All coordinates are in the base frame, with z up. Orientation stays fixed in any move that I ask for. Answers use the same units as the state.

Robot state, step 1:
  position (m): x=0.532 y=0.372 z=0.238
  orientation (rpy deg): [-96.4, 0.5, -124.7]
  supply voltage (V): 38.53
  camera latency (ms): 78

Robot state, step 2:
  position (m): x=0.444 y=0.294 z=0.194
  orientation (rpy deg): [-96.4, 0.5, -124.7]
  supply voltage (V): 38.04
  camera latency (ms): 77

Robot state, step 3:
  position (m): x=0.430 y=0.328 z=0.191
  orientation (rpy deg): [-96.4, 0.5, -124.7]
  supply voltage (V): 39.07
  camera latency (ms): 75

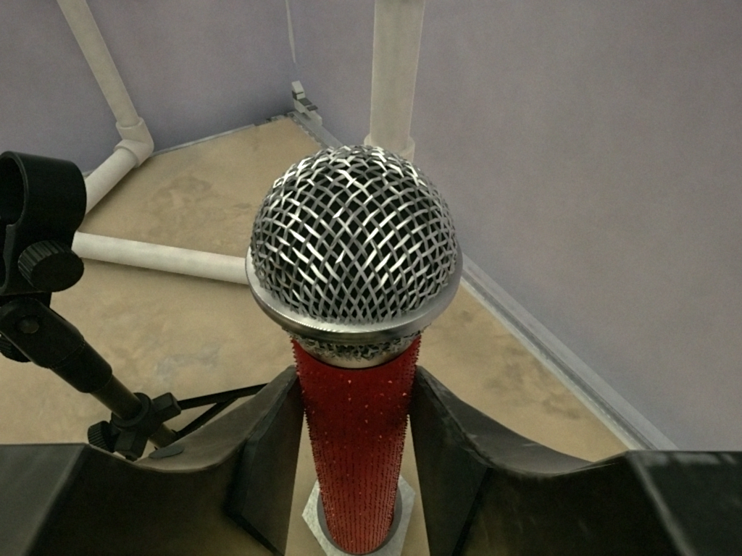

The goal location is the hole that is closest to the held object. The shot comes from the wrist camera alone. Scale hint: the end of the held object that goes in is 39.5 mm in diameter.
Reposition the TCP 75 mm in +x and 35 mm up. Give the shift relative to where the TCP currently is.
x=0.075 y=0.000 z=0.035
